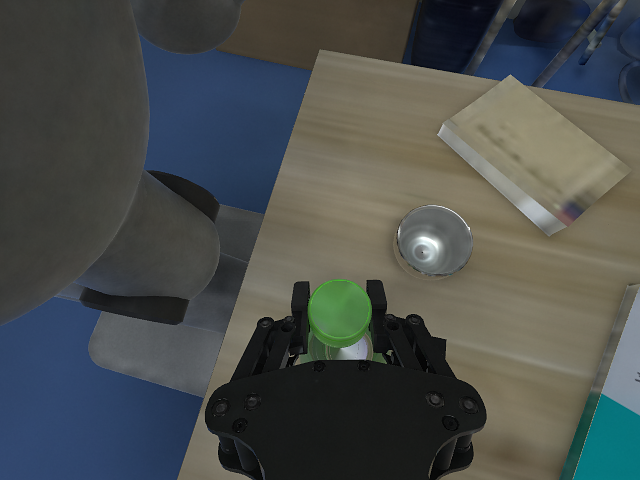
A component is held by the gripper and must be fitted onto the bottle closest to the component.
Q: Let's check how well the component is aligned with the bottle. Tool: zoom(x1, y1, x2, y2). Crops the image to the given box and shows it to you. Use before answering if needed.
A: zoom(260, 200, 450, 390)
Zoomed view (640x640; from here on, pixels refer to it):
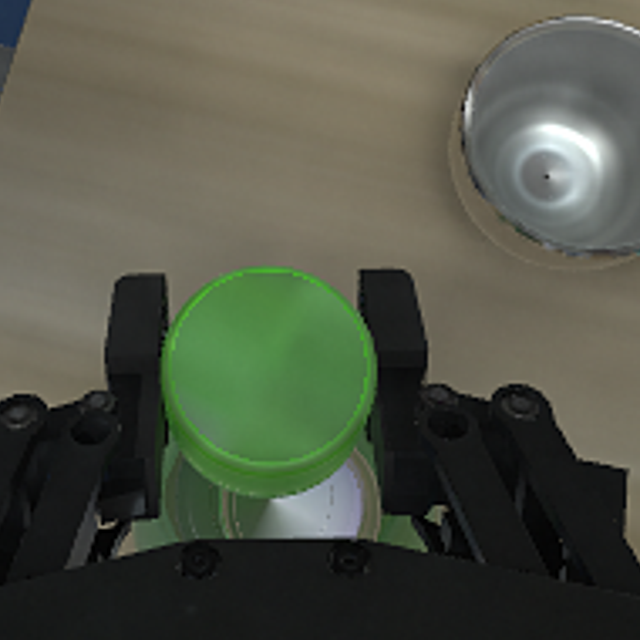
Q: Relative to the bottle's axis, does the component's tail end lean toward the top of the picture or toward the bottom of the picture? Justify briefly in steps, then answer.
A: Leading end at (265, 394)
10 mm back along its center line: (265, 376)
If it were straight, that would be at (266, 388)
The difference has a component of 11.7 px toward the top of the picture
At about 7.24 px/mm, that's 11.7 / 7.24 = 1.6 mm
Its tail end leans asin(1.6 / 10) = 9° that way, so its leading end points toward the bottom of the picture
Answer: Up
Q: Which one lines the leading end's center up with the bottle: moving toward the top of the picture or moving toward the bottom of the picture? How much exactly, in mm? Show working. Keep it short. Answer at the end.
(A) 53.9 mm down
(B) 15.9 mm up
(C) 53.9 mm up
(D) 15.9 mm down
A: Leading end at (265, 394), bottle at (303, 505)
Gap along the axis ≈ 17.7 mm
Pushed straight on, it lands at (264, 403)
Its miss has a component of 102.5 px toward the top of the picture
Scale that way ≈ 6.43 px/mm
Offset = 102.5 / 6.43 = 15.9 mm
Answer: D
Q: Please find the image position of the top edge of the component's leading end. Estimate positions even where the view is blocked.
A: (264, 297)
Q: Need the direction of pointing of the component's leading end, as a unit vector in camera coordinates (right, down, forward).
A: [0.05, 0.45, 0.89]
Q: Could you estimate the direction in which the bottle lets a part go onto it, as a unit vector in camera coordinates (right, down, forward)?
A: [0.04, 0.30, 0.95]
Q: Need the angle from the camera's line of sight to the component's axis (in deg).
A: 14°
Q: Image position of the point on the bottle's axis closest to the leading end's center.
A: (309, 506)
